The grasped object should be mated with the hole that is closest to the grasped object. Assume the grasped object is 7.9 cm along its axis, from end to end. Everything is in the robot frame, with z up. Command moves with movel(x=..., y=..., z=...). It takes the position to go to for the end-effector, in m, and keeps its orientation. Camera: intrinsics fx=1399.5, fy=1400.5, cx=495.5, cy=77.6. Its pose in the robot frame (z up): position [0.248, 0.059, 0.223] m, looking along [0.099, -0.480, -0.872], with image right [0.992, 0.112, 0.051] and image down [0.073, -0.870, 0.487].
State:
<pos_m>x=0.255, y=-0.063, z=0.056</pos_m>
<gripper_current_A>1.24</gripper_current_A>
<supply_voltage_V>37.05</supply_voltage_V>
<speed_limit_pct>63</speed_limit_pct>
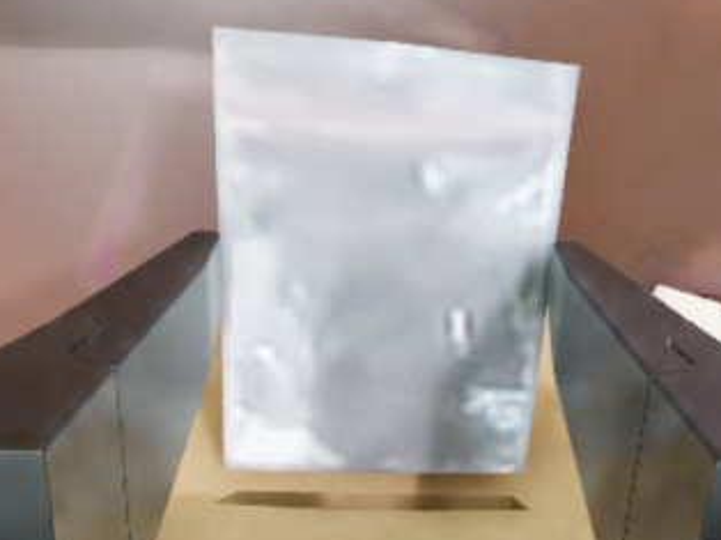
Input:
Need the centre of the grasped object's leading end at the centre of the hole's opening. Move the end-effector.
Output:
movel(x=0.255, y=-0.067, z=0.059)
